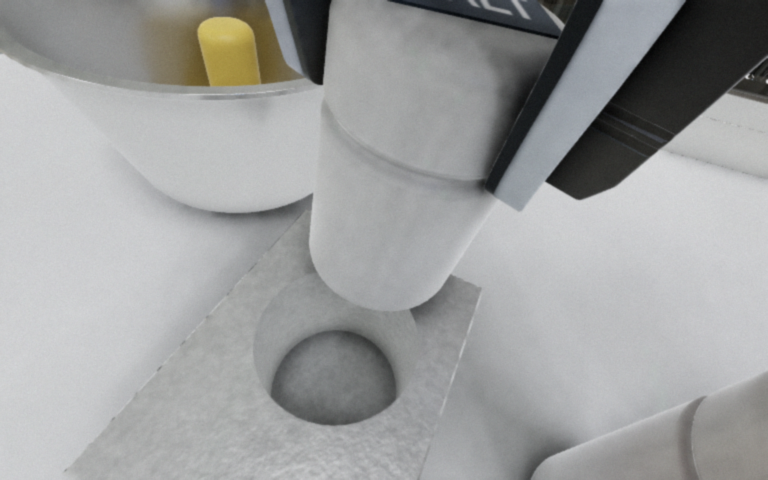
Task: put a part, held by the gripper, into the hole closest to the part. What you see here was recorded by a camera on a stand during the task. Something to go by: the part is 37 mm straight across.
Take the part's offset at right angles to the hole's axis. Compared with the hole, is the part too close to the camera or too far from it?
Too far
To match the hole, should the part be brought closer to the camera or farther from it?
Closer
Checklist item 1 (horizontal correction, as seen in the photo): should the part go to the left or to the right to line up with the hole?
Left
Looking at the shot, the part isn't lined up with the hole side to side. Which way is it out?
Right
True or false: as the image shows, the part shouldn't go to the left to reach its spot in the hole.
False
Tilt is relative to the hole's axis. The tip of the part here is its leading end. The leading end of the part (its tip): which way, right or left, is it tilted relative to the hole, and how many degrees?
Left, 5°
